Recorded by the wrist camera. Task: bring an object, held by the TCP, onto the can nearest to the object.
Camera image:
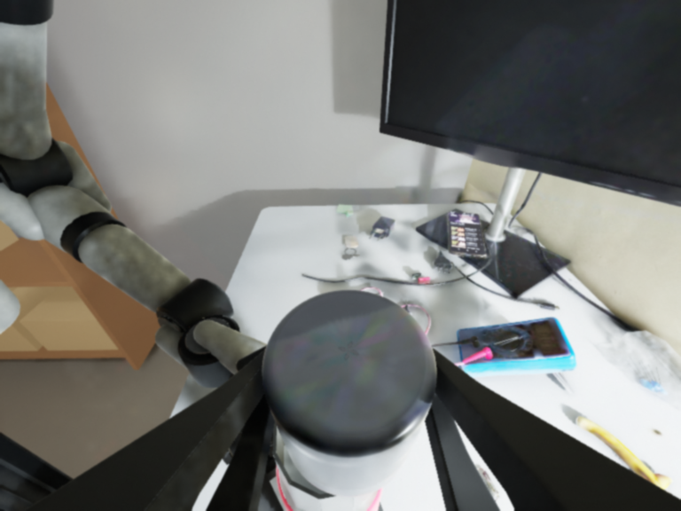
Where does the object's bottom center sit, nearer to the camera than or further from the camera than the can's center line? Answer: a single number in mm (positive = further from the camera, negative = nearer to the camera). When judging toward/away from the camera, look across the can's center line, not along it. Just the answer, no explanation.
2.4
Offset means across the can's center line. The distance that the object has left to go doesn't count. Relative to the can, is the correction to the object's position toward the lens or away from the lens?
Toward the lens
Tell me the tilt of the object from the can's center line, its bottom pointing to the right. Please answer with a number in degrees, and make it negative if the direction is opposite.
0
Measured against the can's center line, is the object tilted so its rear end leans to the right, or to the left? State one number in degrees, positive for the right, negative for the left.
0
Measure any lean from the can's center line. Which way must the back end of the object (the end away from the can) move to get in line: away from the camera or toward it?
Away from the camera
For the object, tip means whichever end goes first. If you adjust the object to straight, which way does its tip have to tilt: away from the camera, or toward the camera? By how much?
Toward the camera, 6 degrees
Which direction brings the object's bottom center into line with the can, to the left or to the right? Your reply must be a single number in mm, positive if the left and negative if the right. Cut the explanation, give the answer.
8.3
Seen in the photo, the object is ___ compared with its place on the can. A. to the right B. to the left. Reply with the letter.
A
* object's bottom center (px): (348, 414)
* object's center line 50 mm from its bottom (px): (348, 351)
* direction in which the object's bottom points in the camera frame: [0.02, 0.74, 0.67]
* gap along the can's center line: 5.4 mm
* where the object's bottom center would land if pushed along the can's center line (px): (348, 420)
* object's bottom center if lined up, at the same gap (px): (328, 421)
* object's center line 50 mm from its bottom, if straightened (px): (349, 336)
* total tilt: 6°
